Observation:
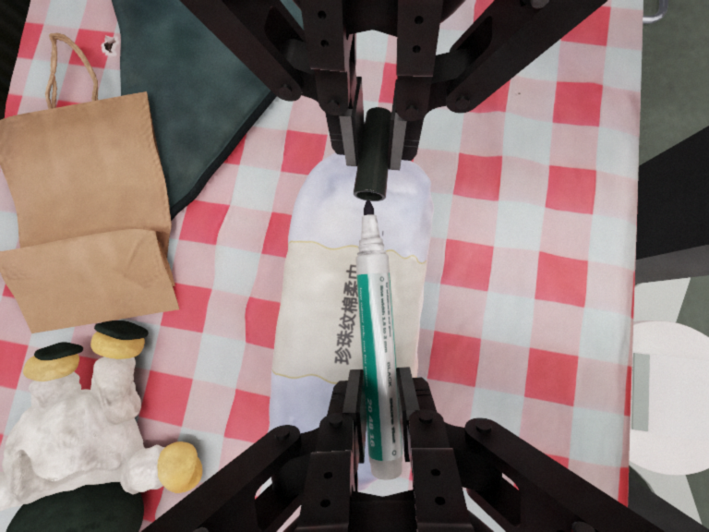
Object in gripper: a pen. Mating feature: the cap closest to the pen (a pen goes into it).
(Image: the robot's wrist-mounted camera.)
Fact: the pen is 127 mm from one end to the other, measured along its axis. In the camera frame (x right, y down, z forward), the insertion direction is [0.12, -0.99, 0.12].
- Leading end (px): (368, 200)
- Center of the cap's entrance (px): (369, 196)
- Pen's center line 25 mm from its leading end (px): (371, 252)
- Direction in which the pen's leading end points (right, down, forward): [-0.07, -1.00, 0.06]
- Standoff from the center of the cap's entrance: 4 mm
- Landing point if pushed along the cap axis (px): (368, 193)
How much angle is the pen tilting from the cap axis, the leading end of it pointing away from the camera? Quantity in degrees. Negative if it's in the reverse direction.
-3
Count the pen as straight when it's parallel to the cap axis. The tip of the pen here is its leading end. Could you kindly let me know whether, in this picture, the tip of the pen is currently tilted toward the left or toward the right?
The tip is tilted toward the left.
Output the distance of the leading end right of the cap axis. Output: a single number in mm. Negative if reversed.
0
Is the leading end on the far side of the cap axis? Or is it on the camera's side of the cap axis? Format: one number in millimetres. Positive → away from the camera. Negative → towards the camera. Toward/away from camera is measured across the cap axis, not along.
-4
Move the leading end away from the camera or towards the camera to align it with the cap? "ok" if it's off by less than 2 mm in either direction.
Away
